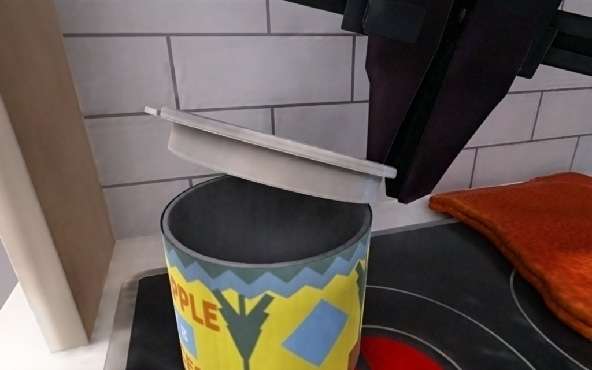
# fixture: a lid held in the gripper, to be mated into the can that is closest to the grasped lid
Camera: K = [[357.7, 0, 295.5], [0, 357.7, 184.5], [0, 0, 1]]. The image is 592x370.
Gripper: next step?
Tilt the lid's tail end 15.9° left and 15.6° towards the camera, pivoting on its bottom. Move the lid 1.9 mm left and 4.7 mm away from the camera. Then push it straight in.
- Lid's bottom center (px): [274, 173]
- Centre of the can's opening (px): [268, 206]
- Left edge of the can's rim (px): [170, 209]
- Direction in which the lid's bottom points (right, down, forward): [-0.26, 0.96, 0.11]
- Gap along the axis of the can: 12.8 mm
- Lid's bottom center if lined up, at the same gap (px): [267, 167]
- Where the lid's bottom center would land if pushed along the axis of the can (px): [275, 213]
